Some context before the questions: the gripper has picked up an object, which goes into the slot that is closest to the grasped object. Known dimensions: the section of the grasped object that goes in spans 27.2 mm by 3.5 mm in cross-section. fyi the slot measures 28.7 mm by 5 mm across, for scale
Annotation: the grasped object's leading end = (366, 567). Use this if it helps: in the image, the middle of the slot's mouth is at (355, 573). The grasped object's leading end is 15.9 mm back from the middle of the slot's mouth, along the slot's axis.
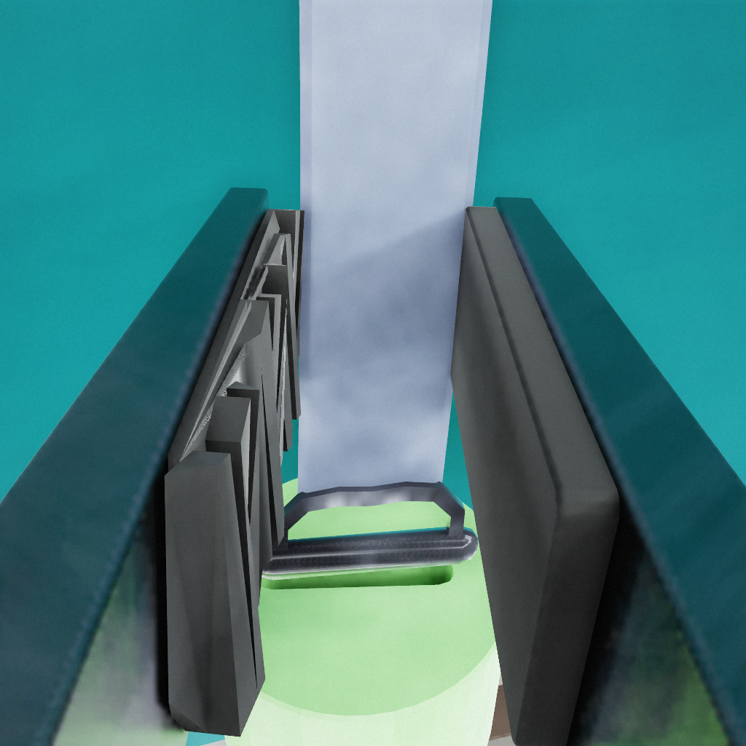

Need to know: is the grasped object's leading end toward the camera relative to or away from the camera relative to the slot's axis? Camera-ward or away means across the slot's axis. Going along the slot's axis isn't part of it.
Toward
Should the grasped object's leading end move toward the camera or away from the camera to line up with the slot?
Away
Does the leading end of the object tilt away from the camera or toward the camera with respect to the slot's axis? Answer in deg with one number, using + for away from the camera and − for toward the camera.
-9
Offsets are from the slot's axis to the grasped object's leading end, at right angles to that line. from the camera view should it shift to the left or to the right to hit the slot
to the left
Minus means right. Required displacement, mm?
1.5 mm
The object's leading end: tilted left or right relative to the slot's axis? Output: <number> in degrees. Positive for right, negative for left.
0
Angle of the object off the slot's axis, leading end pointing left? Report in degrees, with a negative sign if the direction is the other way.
0
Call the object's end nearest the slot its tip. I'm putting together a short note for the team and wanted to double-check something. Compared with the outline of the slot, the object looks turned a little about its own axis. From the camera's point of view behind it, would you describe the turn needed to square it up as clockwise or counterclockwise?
Clockwise
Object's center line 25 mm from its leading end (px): (364, 389)
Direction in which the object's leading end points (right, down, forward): [0.01, 0.88, 0.47]
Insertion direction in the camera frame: [0.00, 0.80, 0.60]
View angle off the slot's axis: 40°
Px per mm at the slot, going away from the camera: 5.4
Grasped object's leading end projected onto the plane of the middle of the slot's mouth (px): (367, 645)
